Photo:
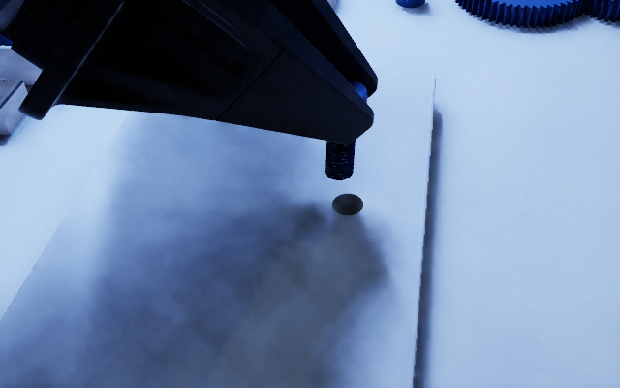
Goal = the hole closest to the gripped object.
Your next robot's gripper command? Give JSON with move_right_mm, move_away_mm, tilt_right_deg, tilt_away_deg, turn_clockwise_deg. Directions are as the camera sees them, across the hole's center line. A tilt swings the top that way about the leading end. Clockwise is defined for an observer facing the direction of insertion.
{"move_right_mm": 2.4, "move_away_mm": -4.7, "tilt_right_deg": -3, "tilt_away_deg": 0, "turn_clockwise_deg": 0}
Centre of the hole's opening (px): (347, 204)
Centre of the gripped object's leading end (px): (339, 171)
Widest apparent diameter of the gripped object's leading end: 28 px
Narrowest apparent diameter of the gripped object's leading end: 18 px
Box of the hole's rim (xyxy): [332, 193, 363, 215]
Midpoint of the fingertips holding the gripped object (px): (363, 112)
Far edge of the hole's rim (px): (347, 193)
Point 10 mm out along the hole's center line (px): (347, 179)
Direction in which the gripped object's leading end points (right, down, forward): [-0.01, 0.72, 0.69]
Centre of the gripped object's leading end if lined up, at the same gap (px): (347, 182)
